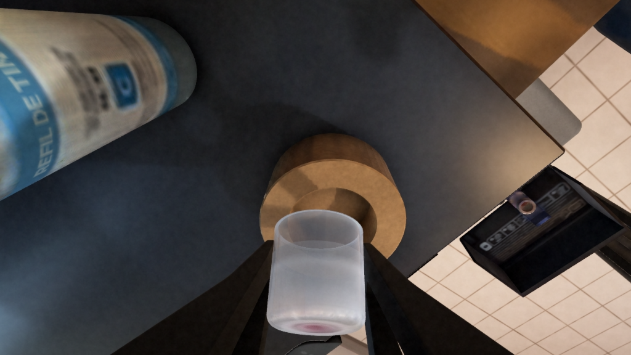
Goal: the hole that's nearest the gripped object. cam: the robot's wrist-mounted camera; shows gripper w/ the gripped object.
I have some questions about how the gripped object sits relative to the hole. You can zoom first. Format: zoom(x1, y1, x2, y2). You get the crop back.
zoom(210, 105, 460, 355)
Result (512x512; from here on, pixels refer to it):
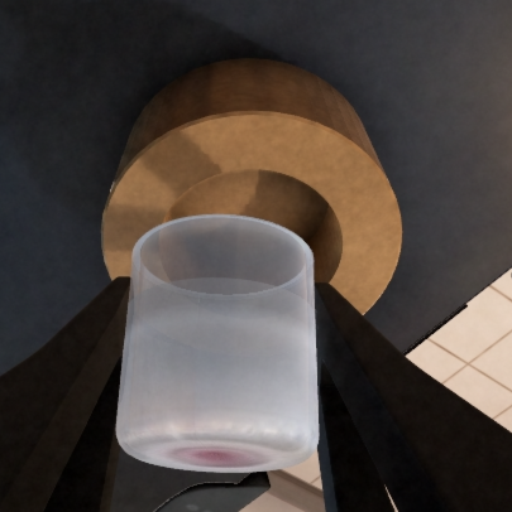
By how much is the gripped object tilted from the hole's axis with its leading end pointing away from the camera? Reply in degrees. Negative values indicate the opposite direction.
-25
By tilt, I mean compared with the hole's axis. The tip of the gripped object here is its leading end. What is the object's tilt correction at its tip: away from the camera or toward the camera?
The tip needs 25° away from the camera.
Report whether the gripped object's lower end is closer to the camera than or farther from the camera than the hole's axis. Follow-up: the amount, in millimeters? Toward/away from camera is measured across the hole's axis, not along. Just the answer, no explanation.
4.7 mm closer
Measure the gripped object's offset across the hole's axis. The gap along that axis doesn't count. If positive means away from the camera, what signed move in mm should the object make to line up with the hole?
+4.7 mm
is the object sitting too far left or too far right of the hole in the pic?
too far left
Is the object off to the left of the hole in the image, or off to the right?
It's off to the left.
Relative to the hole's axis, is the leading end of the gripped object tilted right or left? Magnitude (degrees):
1 degree right
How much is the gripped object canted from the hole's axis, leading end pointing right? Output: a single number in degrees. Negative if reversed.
1
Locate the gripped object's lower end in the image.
(222, 260)
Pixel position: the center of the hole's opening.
(250, 249)
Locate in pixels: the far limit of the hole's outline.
(250, 318)
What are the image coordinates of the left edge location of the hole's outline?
(158, 249)
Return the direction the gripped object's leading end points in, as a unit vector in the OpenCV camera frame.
[0.03, -0.79, 0.61]
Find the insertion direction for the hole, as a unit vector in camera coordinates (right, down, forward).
[0.02, -0.46, 0.89]
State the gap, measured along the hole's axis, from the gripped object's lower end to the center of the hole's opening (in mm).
9.8
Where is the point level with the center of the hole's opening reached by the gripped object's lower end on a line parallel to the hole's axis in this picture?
(223, 231)
